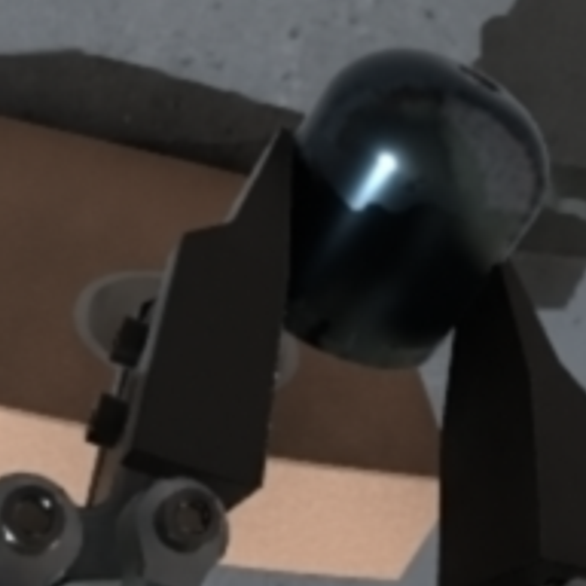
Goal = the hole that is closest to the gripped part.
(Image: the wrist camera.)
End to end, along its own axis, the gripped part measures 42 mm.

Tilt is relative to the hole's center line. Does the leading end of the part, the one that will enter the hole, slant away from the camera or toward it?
away
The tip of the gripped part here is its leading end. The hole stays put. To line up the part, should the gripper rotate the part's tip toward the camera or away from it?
Rotate the tip 2° toward the camera.
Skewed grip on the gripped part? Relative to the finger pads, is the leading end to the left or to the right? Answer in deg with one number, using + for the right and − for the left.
+1
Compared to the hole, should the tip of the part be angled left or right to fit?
Right.
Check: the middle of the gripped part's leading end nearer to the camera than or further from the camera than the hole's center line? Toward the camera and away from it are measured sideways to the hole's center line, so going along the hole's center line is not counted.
Nearer
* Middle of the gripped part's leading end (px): (336, 295)
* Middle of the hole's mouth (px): (188, 329)
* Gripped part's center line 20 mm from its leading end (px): (400, 198)
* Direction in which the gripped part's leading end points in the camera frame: [-0.50, 0.76, 0.43]
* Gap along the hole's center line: 21.7 mm
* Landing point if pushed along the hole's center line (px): (296, 394)
